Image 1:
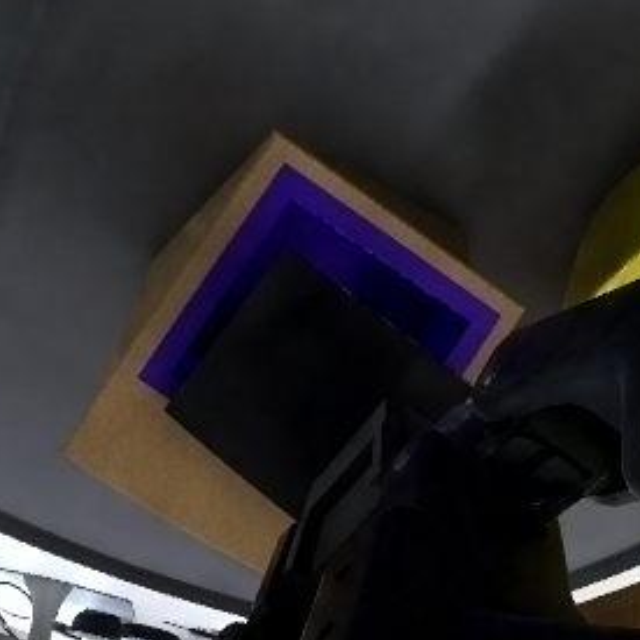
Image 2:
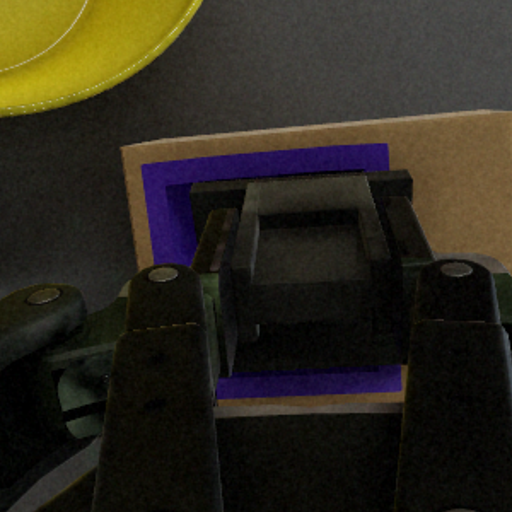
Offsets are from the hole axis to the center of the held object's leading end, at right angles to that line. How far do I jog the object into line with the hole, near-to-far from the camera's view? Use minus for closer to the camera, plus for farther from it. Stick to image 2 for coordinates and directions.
+7.1 mm

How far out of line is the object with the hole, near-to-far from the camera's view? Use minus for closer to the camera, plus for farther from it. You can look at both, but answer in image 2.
-7.1 mm

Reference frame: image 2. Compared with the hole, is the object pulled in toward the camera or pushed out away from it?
Pulled in

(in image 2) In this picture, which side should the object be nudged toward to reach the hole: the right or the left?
It should be nudged toward the left.

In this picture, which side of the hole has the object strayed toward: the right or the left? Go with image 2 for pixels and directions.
It has strayed toward the right.

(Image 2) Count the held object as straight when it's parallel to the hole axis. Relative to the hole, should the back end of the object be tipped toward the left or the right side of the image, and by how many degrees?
Toward the left side, 8 degrees

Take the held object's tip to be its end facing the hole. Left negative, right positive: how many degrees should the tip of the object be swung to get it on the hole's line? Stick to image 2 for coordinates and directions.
8°

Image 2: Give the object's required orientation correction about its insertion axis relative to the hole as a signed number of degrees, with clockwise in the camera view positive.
-2°

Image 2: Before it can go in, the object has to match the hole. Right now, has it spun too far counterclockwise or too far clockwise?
clockwise

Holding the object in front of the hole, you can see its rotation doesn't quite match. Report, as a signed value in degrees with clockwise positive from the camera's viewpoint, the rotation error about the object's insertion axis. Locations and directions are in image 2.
+2 degrees

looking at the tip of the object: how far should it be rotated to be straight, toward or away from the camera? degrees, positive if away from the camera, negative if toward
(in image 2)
+10°

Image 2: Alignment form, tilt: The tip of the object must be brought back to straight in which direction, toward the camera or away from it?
The tip must be brought back 10° away from the camera.
